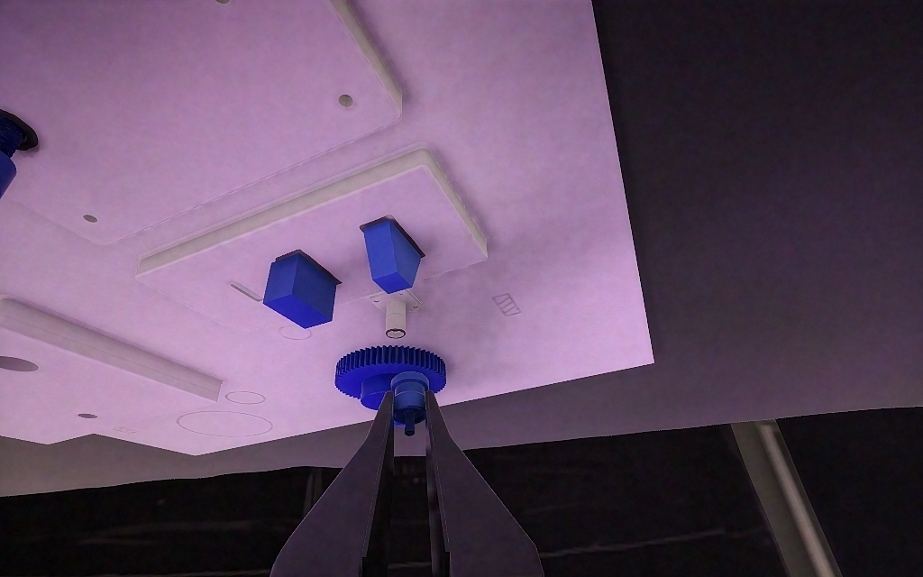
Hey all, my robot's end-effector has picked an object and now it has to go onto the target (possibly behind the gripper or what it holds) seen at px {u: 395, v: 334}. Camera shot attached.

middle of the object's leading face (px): (409, 381)
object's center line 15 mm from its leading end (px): (409, 415)
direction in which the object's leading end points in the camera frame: [-0.08, -0.70, 0.71]
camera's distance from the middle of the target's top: 19.4 cm
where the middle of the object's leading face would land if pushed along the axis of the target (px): (410, 333)
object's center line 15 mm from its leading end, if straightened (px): (409, 419)
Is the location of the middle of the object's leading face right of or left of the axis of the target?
right
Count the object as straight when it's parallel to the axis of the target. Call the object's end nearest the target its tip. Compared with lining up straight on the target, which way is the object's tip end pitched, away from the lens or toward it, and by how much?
Away from the lens, 13°
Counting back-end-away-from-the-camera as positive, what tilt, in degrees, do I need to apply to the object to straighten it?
13 degrees
